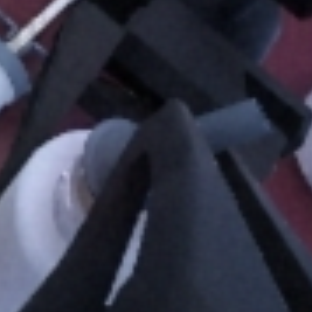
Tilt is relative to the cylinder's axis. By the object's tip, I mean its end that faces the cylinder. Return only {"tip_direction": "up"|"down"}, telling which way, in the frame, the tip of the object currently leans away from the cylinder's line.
{"tip_direction": "up"}
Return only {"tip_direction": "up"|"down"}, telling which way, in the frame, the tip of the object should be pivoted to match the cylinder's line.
{"tip_direction": "down"}
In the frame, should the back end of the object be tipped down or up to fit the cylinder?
up
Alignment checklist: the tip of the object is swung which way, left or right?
left
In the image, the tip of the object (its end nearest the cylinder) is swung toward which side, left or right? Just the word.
left
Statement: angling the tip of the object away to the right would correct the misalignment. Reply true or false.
true
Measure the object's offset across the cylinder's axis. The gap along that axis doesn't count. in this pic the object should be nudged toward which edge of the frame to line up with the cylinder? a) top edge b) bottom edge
b
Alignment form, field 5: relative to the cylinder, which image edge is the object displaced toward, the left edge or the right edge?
Left edge
